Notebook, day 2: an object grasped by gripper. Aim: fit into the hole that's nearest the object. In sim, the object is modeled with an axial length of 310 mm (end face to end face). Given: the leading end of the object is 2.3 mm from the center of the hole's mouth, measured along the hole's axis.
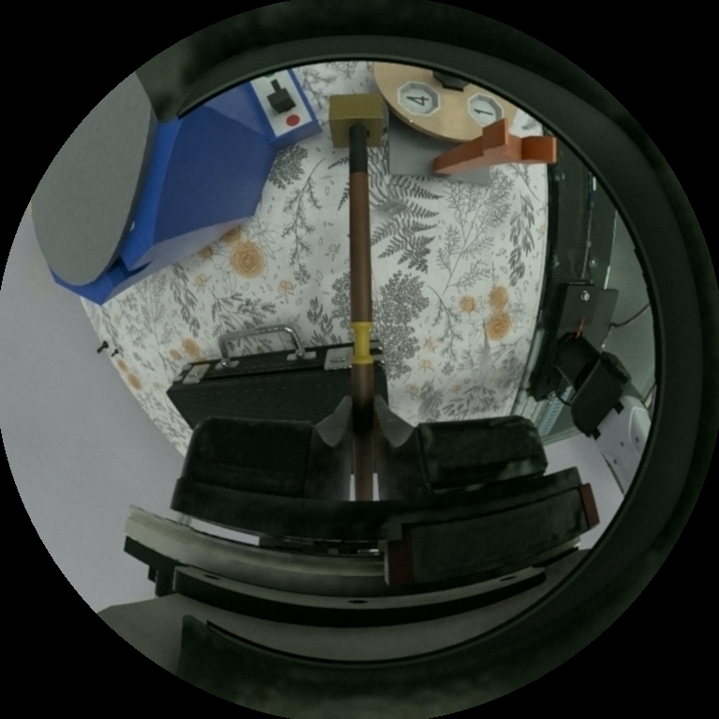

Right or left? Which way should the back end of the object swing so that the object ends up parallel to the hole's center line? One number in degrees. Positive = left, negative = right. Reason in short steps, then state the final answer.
Leading end at [357, 127]
50 mm back along its center line: [358, 177]
If it were straight, that would be at [359, 177]
The difference has a component of 0.6 px left
At about 1.6 px/mm, that's 0.6 / 1.6 = 0.4 mm
Its back end leans asin(0.4 / 50) = 0° that way
Answer: 0

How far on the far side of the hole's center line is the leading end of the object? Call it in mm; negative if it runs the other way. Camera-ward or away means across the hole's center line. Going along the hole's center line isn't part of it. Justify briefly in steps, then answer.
Leading end at [357, 127], hole at [359, 134]
Gap along the axis ≈ 2.3 mm
Pushed straight in, it lands at [357, 125]
Its miss has a component of 9.0 px towards the camera
Scale that way ≈ 0.86 px/mm
Offset = 9.0 / 0.86 = 10.5 mm
Answer: -10.5

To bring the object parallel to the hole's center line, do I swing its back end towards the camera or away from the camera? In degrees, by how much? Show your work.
Leading end at [357, 127]
50 mm back along its center line: [358, 177]
If it were straight, that would be at [359, 177]
The difference has a component of 0.3 px towards the camera
At about 0.85 px/mm, that's 0.3 / 0.85 = 0.4 mm
Its back end leans asin(0.4 / 50) = 0° that way
Answer: 0°

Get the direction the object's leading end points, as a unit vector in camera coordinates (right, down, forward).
[-0.02, -1.00, -0.10]

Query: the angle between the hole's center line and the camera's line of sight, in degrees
45°

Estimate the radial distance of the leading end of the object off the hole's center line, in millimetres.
10.5 mm
